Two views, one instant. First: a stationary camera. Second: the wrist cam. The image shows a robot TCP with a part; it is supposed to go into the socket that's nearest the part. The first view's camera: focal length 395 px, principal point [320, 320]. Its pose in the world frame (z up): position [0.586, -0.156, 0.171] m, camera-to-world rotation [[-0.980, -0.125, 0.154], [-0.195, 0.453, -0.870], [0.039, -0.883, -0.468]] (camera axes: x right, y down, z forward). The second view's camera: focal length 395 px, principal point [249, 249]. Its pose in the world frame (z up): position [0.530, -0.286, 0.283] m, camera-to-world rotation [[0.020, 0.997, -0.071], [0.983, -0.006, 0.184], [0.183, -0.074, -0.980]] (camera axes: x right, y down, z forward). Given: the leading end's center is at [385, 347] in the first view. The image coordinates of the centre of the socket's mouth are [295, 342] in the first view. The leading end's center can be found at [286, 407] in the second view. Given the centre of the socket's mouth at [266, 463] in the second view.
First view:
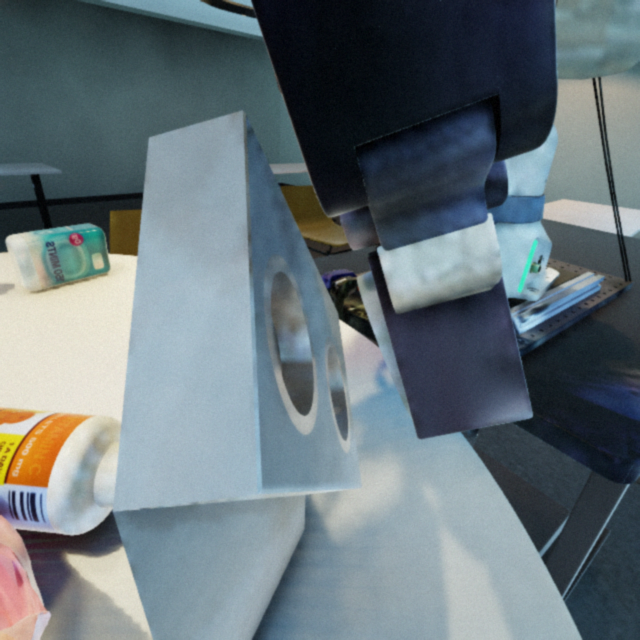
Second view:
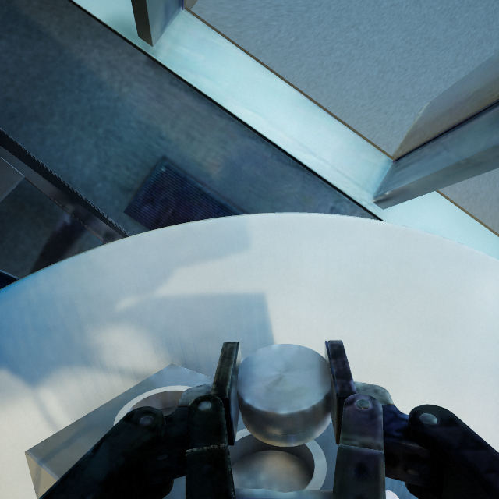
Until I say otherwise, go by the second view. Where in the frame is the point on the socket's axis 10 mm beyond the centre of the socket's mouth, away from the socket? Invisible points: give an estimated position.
[264, 443]

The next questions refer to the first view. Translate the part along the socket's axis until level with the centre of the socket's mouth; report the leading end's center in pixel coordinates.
[290, 364]

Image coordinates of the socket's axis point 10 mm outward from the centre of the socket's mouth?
[329, 336]

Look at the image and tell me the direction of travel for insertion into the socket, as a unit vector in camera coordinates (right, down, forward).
[-0.97, 0.19, 0.16]

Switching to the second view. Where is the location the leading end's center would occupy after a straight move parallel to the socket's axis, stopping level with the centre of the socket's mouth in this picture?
[290, 457]

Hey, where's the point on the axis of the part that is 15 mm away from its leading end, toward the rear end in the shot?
[283, 379]

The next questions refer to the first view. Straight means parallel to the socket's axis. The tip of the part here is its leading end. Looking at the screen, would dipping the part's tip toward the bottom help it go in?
No

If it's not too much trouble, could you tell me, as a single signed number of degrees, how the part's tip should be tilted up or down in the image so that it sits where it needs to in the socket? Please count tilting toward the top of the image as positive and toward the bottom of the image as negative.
+11°

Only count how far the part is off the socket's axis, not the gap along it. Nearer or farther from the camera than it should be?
nearer

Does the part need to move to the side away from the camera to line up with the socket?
Yes

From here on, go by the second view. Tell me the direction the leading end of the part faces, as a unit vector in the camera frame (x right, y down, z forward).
[0.11, 0.90, 0.41]

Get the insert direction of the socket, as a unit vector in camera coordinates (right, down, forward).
[0.10, 0.97, 0.23]

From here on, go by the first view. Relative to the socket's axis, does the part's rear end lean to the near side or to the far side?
Near side

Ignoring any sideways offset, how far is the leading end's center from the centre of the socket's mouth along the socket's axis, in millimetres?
24.8 mm

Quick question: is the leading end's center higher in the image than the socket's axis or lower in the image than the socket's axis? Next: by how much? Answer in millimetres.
Lower, 5.5 mm

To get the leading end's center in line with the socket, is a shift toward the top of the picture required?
Yes

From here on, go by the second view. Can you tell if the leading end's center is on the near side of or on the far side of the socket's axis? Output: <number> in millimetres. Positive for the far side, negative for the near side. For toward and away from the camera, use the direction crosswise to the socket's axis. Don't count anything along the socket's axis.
2.4

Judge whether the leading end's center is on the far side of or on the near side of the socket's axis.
Far side
